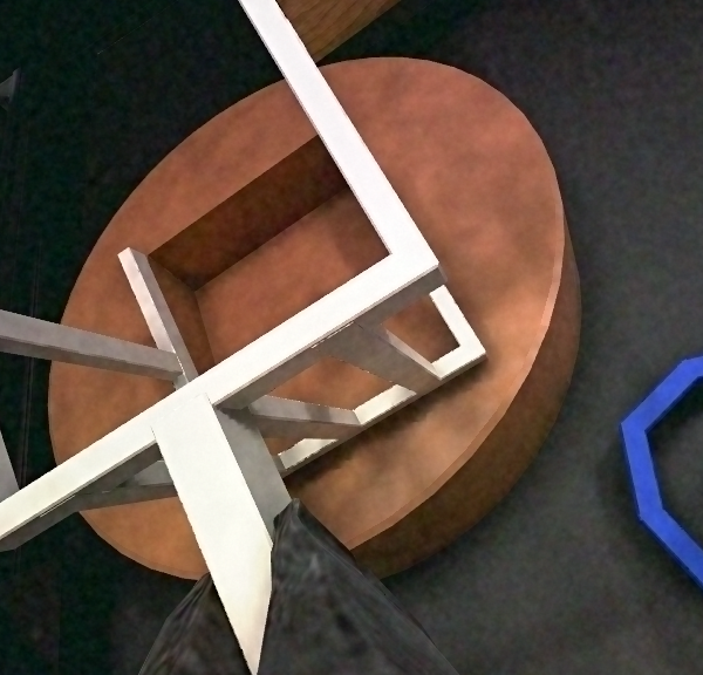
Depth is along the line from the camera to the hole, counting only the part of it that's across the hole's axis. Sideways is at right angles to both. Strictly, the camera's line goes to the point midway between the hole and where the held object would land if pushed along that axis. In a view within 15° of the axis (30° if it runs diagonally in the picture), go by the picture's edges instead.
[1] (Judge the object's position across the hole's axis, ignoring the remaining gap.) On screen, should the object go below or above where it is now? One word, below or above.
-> above
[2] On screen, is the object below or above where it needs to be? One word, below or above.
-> below
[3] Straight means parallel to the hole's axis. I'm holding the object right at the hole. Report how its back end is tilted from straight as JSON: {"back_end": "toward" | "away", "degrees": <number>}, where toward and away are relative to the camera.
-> {"back_end": "toward", "degrees": 18}
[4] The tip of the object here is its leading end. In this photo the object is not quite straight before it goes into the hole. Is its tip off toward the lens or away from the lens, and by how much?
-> Away from the lens, 18°
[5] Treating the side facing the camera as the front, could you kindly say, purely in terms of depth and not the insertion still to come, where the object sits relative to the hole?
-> In front of it
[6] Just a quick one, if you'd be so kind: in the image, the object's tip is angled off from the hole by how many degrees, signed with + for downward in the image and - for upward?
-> -6°
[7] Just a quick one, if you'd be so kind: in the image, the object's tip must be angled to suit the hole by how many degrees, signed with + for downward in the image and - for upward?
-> +6°
